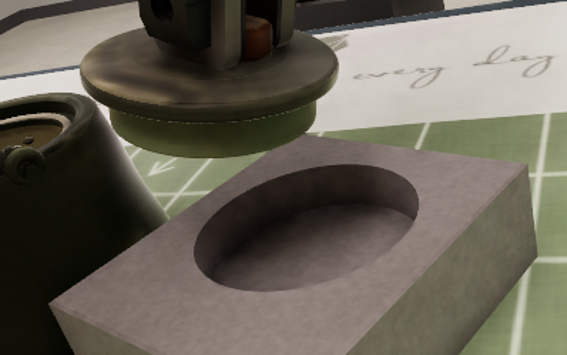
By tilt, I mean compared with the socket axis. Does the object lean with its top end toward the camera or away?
toward

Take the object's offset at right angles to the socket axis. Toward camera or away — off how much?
3 mm away from the camera.

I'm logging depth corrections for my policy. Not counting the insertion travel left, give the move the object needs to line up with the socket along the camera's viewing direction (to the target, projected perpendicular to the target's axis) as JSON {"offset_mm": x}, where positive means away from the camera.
{"offset_mm": -3}

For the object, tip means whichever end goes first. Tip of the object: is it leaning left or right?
Left.

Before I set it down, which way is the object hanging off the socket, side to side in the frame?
Left

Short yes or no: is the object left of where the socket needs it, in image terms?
Yes

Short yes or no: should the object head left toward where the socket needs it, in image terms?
No
